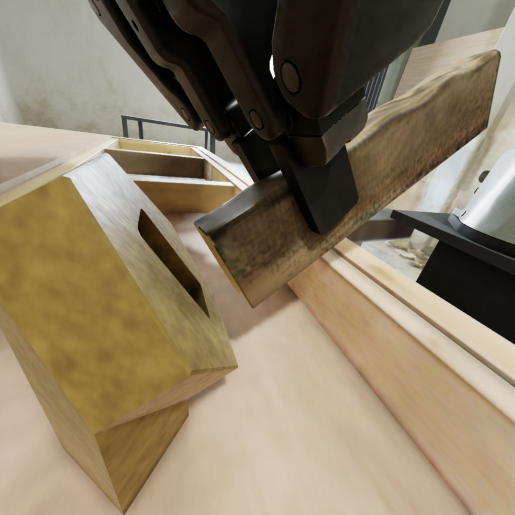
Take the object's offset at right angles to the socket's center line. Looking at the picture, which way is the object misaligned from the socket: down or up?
Down
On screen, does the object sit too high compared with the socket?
No
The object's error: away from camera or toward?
Away from the camera.
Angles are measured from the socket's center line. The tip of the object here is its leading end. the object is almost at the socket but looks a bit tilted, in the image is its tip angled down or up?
its tip is angled down.
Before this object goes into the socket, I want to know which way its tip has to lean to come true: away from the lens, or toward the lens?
Away from the lens
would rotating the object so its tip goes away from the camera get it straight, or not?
yes
